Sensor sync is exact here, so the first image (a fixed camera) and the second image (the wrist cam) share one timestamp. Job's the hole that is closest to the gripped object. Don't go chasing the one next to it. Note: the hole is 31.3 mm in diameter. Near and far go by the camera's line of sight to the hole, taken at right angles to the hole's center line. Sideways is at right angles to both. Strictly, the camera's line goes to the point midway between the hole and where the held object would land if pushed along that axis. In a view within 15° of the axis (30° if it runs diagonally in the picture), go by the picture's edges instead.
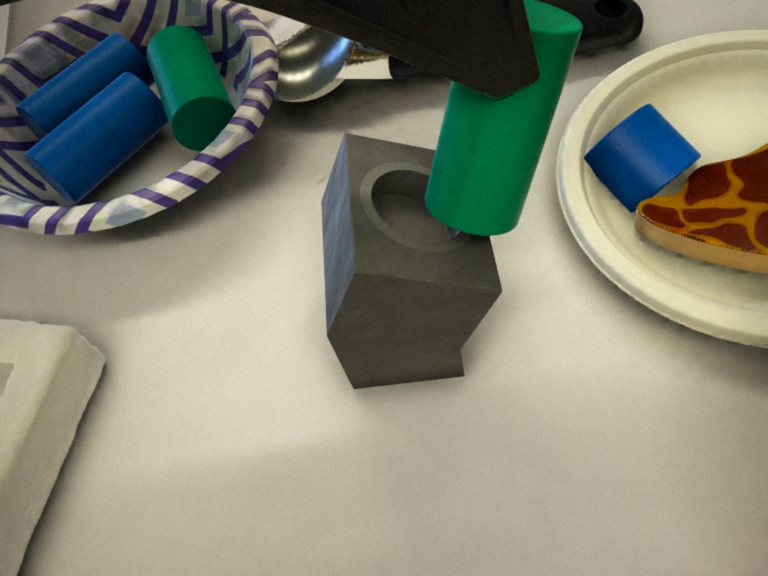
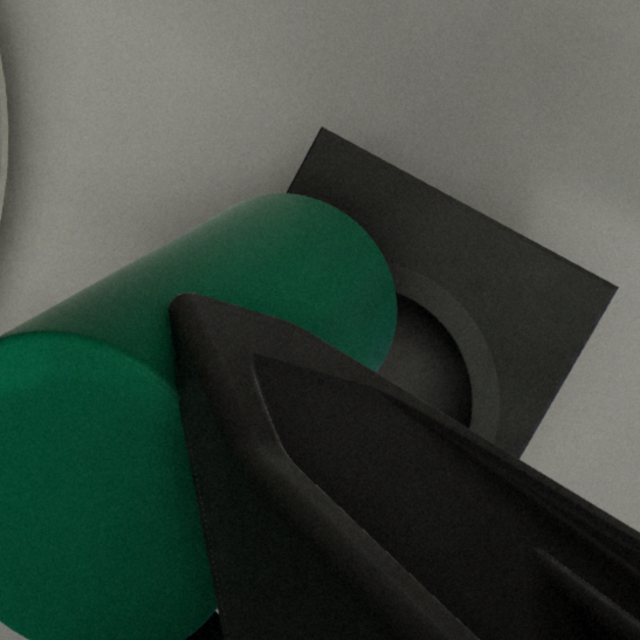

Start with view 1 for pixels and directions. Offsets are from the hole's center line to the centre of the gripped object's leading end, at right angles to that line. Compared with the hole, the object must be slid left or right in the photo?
Left

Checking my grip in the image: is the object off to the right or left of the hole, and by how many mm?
Right, 15.2 mm

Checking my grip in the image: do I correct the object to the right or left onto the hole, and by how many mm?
Left, 15.2 mm

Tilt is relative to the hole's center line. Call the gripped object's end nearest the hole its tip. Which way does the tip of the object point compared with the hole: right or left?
Right

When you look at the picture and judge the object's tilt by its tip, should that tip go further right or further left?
The tip should go further left.

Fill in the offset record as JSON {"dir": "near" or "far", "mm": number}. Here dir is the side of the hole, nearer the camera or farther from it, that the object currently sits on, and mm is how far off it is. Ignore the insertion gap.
{"dir": "near", "mm": 1.4}

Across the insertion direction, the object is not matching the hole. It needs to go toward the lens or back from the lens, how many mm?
Back from the lens, 1.4 mm.

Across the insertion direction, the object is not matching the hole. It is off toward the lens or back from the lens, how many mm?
Toward the lens, 1.4 mm.

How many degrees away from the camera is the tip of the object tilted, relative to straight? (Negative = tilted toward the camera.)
-9.7°
